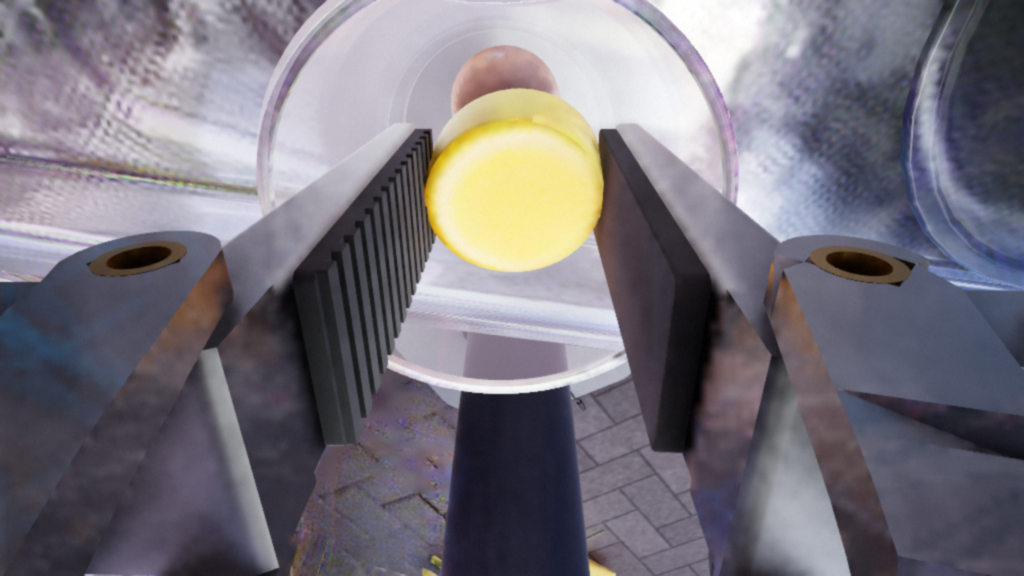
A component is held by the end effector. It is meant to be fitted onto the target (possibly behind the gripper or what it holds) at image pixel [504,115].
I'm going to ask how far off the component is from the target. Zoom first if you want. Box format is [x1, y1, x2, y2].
[380, 0, 680, 300]
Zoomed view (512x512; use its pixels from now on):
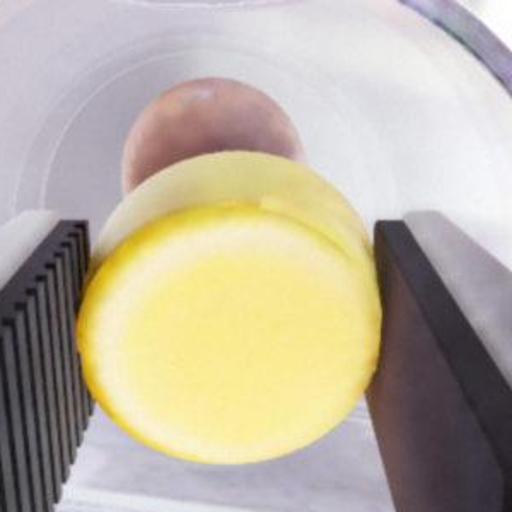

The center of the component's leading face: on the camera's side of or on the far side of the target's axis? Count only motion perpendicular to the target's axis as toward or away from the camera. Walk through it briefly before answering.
Leading end at (230, 283), target at (211, 197)
Gap along the axis ≈ 16.7 mm
Pushed straight on, it lands at (231, 233)
Its miss has a component of 34.6 px away from the camera
Scale that way ≈ 7.82 px/mm
Offset = 34.6 / 7.82 = 4.4 mm
Answer: Far side

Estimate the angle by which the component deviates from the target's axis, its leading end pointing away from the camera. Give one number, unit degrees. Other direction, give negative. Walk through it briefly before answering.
If it were straight, the component would be seen about 22° from end-on
It's seen about 29° from end-on
Its tail end leans 29 - 22 = 7° away from the camera, so its leading end points towards the camera
Answer: -7
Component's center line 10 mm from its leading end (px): (230, 331)
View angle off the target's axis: 18°
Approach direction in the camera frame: [0.01, -0.56, 0.83]
